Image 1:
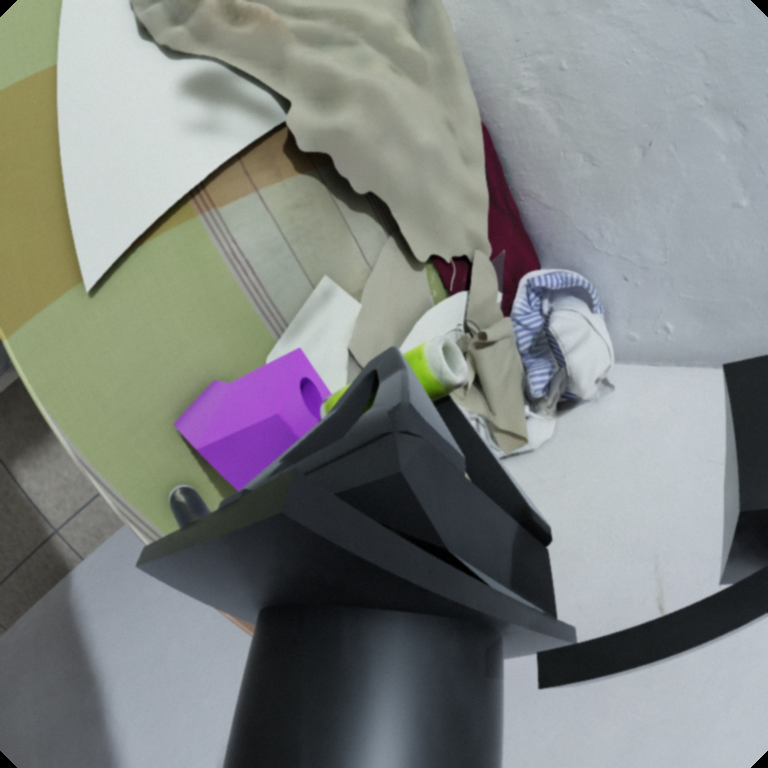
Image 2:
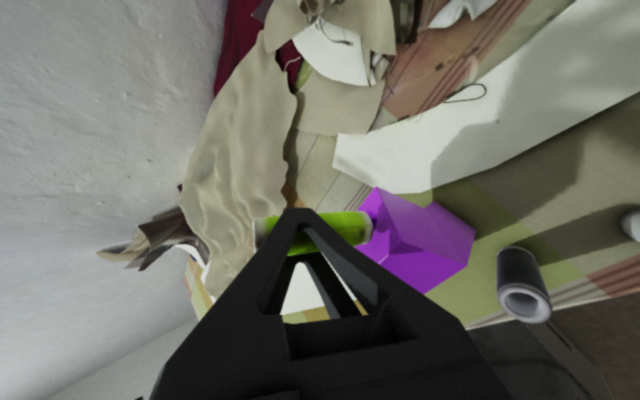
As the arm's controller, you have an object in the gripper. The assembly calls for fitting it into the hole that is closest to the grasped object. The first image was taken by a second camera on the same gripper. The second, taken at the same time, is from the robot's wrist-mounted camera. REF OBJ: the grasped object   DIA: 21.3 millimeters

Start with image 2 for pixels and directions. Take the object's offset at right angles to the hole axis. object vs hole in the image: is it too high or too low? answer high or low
low

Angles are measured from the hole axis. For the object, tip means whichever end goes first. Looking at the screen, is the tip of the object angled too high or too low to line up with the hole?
Too high

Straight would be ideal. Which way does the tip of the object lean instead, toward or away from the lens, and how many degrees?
Away from the lens, 6°

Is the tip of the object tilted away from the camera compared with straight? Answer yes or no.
yes

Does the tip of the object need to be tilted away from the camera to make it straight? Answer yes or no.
no

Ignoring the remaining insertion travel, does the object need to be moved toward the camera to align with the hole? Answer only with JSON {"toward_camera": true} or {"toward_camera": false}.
{"toward_camera": false}

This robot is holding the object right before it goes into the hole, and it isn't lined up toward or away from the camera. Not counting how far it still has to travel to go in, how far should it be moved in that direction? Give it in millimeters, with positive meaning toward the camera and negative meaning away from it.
-15.1 mm
